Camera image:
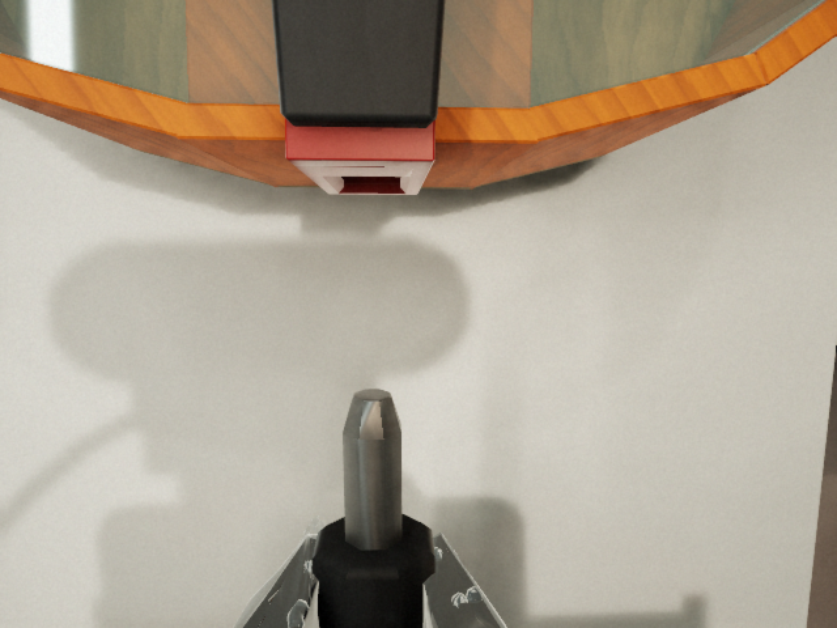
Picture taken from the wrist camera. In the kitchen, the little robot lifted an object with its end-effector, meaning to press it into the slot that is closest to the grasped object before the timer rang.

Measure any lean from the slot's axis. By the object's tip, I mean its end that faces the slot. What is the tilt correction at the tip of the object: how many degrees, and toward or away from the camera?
4° away from the camera

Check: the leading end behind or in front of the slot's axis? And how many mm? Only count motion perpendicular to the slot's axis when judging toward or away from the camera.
12.3 mm in front

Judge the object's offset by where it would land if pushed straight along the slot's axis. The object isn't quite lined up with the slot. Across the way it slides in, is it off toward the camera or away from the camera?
toward

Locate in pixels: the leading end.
(371, 393)

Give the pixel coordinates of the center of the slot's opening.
(369, 185)

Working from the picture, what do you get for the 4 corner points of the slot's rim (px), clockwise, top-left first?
(326, 176), (404, 176), (401, 192), (341, 191)

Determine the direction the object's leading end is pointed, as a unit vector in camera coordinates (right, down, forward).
[0.00, -0.98, -0.18]

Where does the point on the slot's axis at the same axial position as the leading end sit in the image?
(371, 374)

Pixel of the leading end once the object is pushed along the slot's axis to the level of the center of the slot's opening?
(369, 176)
